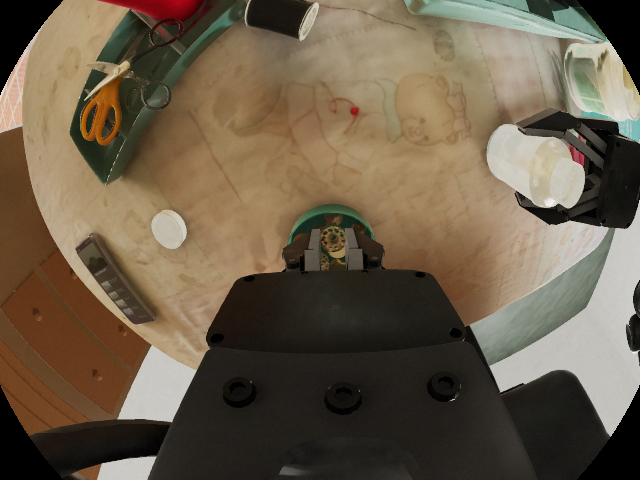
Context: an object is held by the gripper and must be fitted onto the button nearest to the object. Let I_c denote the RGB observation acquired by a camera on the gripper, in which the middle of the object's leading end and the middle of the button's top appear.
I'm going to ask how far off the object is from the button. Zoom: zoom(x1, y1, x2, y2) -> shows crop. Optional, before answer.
zoom(280, 160, 380, 260)
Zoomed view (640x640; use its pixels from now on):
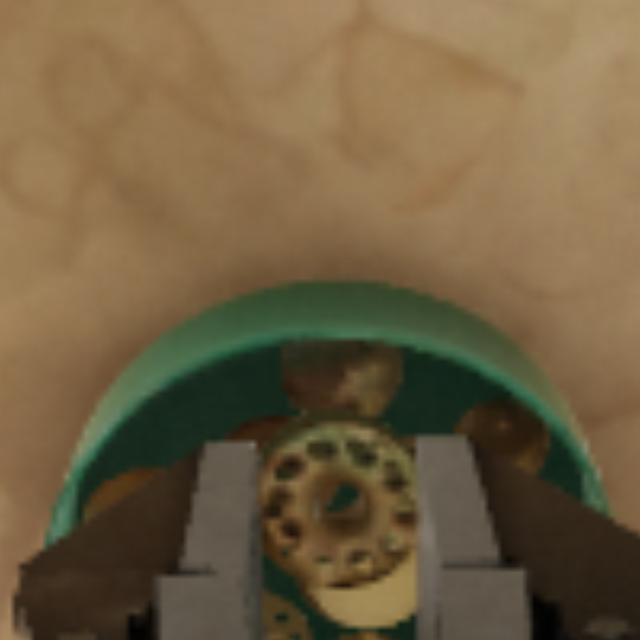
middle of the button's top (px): [341, 373]
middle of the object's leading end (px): [335, 487]
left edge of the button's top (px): [278, 378]
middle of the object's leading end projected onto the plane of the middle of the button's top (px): [327, 370]
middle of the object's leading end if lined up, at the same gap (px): [351, 490]

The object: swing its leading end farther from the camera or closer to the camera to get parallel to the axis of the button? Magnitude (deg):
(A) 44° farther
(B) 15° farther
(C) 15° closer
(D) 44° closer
C

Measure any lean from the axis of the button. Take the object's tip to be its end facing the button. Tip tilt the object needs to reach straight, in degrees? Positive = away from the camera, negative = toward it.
-15°

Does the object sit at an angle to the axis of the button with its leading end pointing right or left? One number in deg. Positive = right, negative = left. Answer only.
0

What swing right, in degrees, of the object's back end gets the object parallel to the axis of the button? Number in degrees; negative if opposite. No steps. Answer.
0
